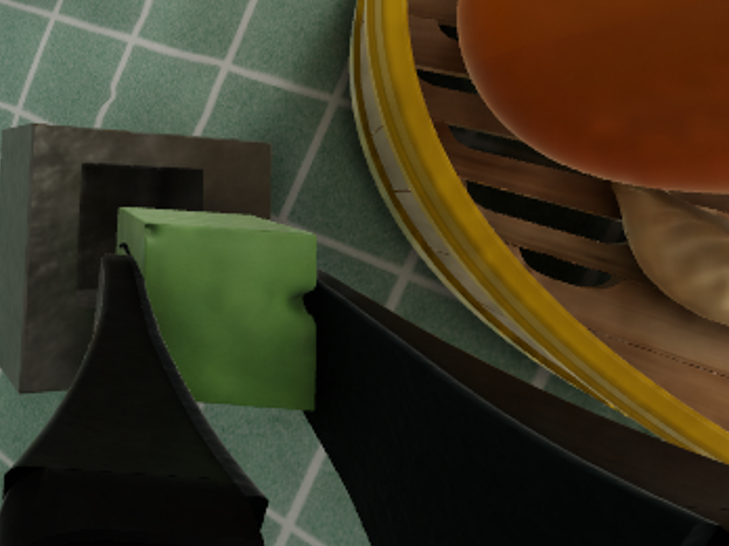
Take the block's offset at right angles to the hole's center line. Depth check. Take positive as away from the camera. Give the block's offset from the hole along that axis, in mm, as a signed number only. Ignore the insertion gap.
+8.8
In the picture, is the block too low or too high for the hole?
It's too low in the picture.
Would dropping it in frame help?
No
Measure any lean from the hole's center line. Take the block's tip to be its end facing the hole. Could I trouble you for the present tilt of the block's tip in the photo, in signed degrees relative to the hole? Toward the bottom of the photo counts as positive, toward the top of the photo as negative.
-6°
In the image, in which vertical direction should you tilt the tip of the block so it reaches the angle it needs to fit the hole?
Down
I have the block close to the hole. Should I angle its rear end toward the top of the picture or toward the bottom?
Top
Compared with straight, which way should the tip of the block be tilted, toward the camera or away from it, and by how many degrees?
Toward the camera, 17°
